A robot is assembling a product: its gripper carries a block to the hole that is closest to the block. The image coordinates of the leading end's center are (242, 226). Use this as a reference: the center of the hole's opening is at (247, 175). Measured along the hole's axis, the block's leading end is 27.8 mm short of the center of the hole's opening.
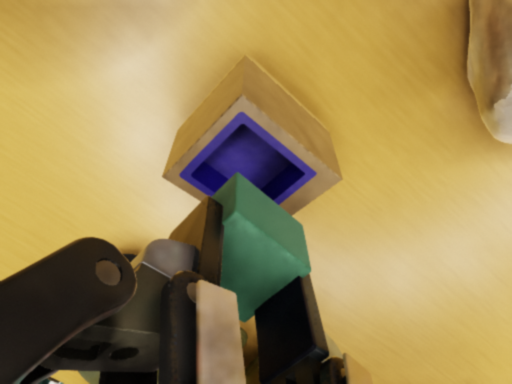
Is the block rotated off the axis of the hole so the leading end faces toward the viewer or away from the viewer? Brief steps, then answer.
If it were straight, the block would be seen about 46° from end-on
It's seen about 36° from end-on
Its rear end leans 46 - 36 = 10° toward the viewer, so its leading end points away from the viewer
So: Away

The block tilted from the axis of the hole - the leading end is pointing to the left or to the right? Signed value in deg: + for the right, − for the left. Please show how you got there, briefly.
Leading end at (242, 226)
20 mm back along its center line: (242, 261)
If it were straight, that would be at (239, 269)
The difference has a component of 2.8 px to the right
At about 2.98 px/mm, that's 2.8 / 2.98 = 0.9 mm
Its rear end leans asin(0.9 / 20) = 3° that way, so its leading end points to the left
So: -3

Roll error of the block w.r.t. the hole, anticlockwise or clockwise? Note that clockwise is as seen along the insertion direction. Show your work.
Across its leading end, its midline runs from (206, 199) to (274, 250)
Matched to the hole, that would run from (205, 200) to (275, 249)
So it's rolled about 2° clockwise
So: Clockwise

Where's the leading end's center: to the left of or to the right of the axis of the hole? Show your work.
Leading end at (242, 226), hole at (247, 175)
Gap along the axis ≈ 27.8 mm
Pushed straight in, it lands at (244, 180)
Its miss has a component of 3.3 px to the left
Scale that way ≈ 2.28 px/mm
Offset = 3.3 / 2.28 = 1.4 mm
So: Left

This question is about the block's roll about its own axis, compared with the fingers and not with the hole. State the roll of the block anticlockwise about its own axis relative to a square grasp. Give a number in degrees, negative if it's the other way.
-2

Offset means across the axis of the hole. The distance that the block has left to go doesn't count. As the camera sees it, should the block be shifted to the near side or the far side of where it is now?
the near side

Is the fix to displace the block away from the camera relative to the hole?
No

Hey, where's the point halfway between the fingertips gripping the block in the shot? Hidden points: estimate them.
(242, 246)

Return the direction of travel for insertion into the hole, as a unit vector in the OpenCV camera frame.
[0.01, -0.65, 0.76]

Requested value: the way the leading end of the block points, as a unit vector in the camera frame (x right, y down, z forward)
[-0.05, -0.50, 0.86]
